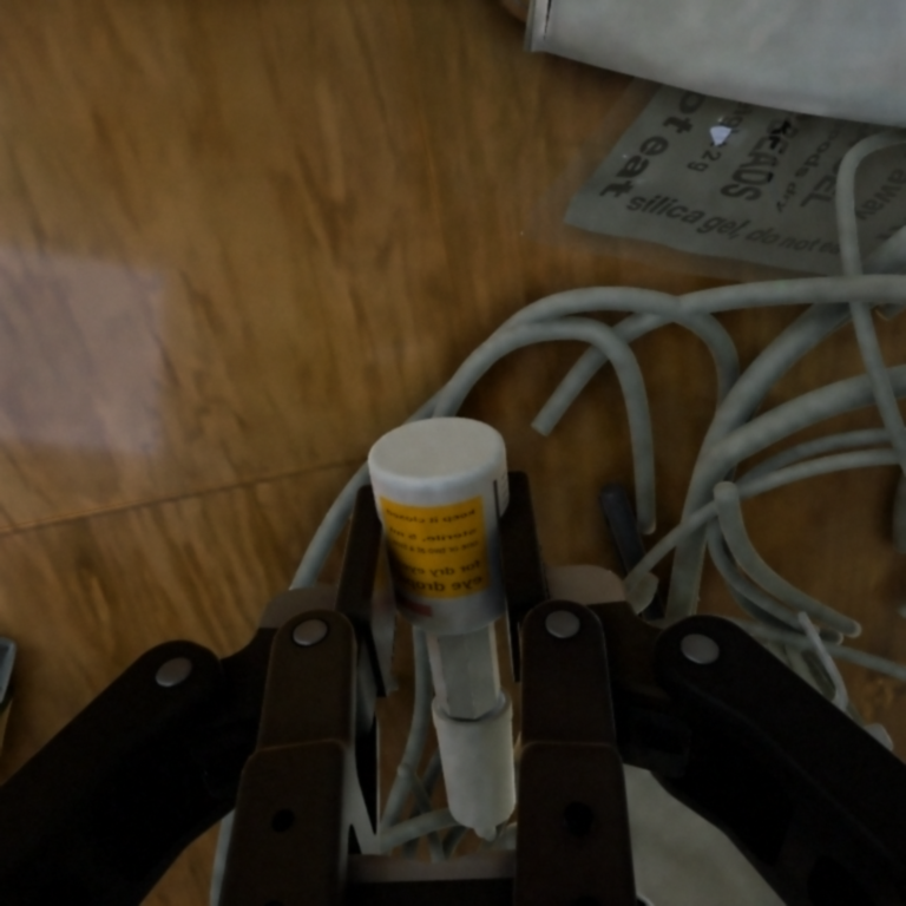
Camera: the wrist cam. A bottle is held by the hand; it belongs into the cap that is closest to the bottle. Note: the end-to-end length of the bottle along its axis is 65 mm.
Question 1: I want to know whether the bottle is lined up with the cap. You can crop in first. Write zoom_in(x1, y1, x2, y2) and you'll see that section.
zoom_in(310, 430, 700, 820)
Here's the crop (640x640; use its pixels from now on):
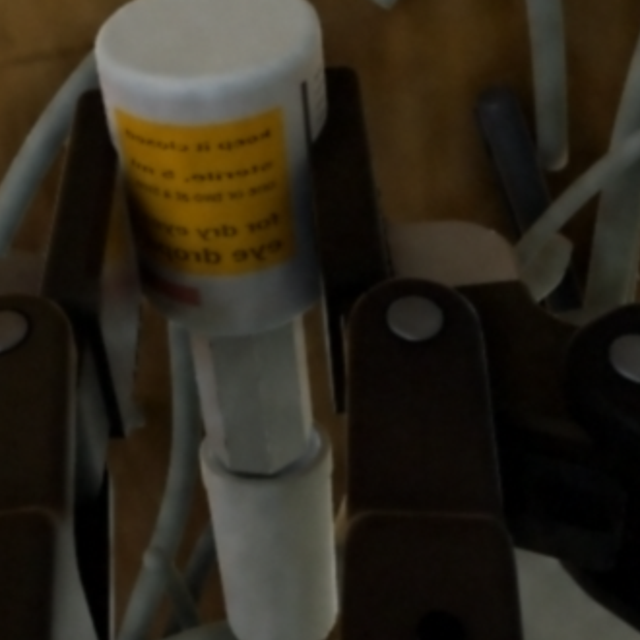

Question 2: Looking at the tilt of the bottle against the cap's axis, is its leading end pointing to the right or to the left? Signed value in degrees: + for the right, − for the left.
+1

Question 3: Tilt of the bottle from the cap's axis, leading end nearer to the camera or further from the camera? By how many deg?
further, 15°

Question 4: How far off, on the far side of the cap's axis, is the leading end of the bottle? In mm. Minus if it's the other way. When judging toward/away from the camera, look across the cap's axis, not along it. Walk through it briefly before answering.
Leading end at (260, 431), cap at (264, 445)
Gap along the axis ≈ 7.4 mm
Pushed straight in, it lands at (265, 477)
Its miss has a component of 32.5 px nearer to the camera
Scale that way ≈ 4.18 px/mm
Offset = 32.5 / 4.18 = 7.8 mm
Final answer: -7.8

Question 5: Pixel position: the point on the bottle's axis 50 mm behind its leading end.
(220, 133)

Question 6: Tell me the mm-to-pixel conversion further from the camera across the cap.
4.0

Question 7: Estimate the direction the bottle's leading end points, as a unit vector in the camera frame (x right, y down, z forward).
[0.10, 0.87, 0.47]

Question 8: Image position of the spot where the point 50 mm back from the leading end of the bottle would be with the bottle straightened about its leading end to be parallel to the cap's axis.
(223, 88)

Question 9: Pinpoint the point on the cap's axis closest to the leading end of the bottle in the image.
(260, 400)
